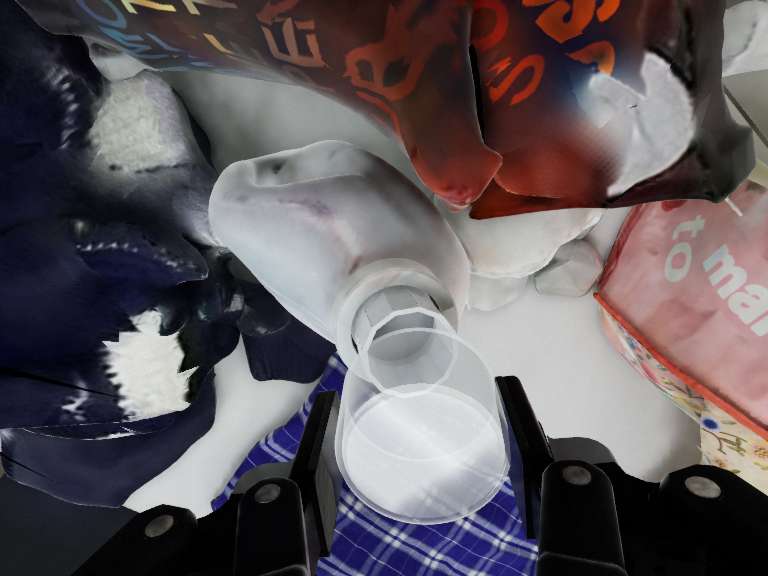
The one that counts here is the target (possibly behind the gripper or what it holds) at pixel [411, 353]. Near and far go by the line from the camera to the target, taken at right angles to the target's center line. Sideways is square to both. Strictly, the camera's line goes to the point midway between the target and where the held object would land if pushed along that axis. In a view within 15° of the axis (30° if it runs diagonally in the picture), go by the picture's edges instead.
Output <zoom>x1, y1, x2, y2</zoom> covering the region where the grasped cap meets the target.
<zoom>240, 180, 540, 480</zoom>
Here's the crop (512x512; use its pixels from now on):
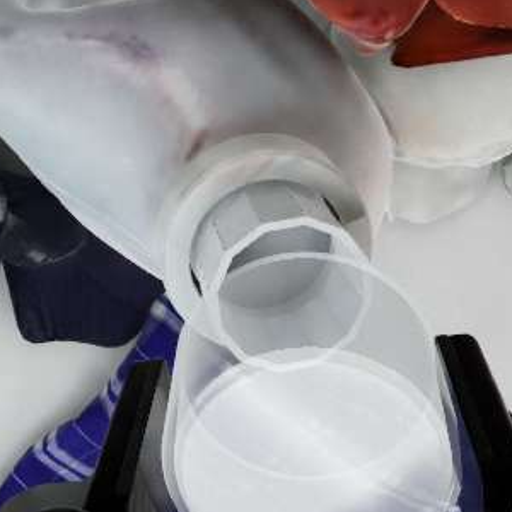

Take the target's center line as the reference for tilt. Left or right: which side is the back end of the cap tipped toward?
Left

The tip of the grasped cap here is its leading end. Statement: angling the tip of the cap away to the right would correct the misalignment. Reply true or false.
false

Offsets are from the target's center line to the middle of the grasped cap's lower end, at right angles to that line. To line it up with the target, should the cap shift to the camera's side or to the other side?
the other side

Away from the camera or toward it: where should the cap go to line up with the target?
Away from it

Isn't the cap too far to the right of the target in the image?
No

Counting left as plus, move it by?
-4.6 mm

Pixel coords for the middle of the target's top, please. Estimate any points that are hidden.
(292, 296)

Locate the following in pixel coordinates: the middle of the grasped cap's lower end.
(306, 372)

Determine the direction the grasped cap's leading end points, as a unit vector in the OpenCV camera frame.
[0.05, -0.33, 0.94]

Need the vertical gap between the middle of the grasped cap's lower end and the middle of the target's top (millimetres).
46.9 mm

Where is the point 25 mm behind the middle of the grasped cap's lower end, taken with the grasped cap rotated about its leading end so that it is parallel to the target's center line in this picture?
(350, 461)

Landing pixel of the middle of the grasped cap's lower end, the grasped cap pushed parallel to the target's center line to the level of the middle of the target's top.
(254, 267)

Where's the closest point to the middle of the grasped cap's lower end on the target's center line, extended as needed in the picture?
(354, 408)
